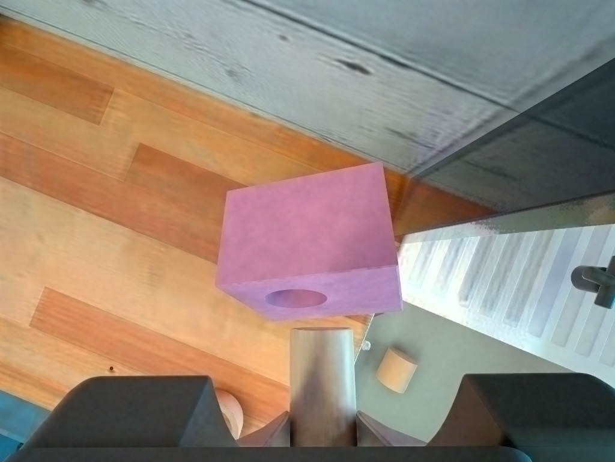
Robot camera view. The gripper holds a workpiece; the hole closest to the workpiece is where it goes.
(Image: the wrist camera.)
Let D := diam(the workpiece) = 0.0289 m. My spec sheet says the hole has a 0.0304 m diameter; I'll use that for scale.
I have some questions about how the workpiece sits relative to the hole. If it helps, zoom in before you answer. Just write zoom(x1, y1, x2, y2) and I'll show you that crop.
zoom(210, 222, 450, 462)
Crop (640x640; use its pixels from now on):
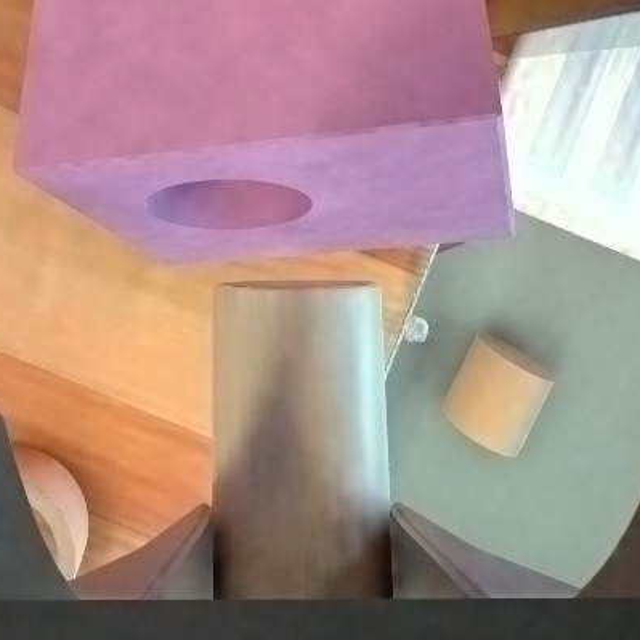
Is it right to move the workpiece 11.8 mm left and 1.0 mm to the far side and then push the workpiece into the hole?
Not yet. Tilt the workpiece's back end 14° to the near side, pivoting on its leading end. Then make that move, and guide it straight in.
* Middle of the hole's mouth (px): [228, 206]
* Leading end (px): [296, 282]
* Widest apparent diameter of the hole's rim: 167 px
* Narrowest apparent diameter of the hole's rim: 50 px
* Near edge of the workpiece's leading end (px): [299, 286]
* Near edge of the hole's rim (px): [225, 179]
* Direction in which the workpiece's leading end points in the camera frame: [-0.01, -0.97, 0.25]
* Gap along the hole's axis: 13.9 mm
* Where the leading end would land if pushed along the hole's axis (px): [293, 204]
